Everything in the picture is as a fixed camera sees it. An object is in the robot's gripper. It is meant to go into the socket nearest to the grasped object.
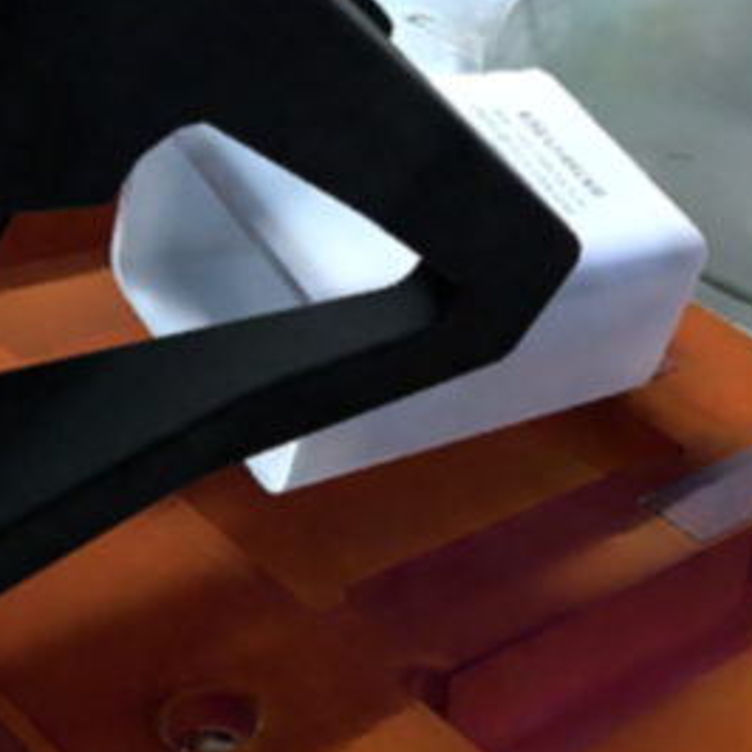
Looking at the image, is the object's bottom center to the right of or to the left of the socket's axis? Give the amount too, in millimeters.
1 mm left
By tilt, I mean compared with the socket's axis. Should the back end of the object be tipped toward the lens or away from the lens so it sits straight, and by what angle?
Away from the lens, 11°
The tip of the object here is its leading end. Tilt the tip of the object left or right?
Right
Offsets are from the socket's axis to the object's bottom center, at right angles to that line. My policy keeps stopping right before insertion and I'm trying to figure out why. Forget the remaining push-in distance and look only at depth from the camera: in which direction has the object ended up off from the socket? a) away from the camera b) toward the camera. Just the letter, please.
a
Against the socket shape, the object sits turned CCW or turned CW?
CW
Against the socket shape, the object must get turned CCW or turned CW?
CCW
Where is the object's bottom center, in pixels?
(396, 338)
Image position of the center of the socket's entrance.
(402, 433)
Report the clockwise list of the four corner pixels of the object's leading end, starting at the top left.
(110, 276), (489, 211), (648, 393), (275, 503)
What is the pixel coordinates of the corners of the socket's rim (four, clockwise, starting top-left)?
(80, 415), (465, 301), (692, 449), (315, 615)
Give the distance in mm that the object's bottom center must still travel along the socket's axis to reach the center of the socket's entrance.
6 mm
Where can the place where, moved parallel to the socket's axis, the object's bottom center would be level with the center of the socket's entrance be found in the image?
(393, 387)
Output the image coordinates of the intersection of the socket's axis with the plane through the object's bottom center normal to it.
(405, 382)
